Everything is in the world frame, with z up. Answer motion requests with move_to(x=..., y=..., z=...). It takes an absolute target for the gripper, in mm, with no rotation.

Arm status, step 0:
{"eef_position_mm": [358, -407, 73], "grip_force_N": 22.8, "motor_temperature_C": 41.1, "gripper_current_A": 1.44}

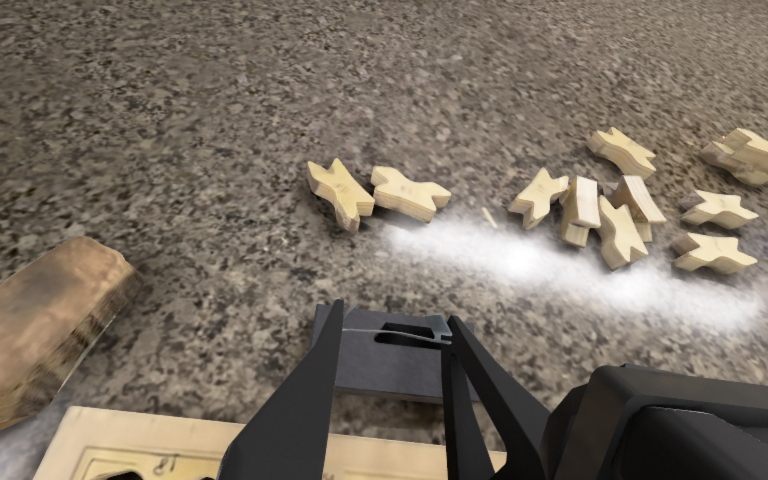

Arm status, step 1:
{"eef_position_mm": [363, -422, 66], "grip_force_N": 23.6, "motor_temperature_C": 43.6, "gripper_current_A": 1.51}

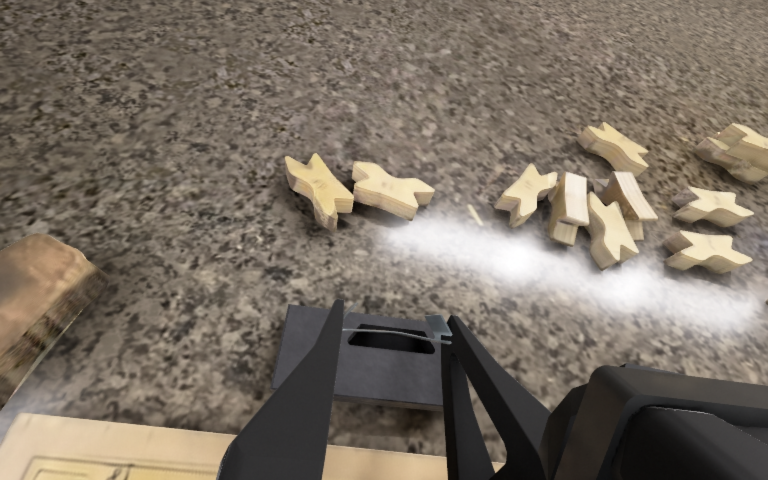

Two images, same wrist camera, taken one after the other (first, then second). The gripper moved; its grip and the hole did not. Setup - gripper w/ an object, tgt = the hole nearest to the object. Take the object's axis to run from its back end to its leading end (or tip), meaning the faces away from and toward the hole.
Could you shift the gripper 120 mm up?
move_to(x=363, y=-422, z=186)
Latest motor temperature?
43.6 C
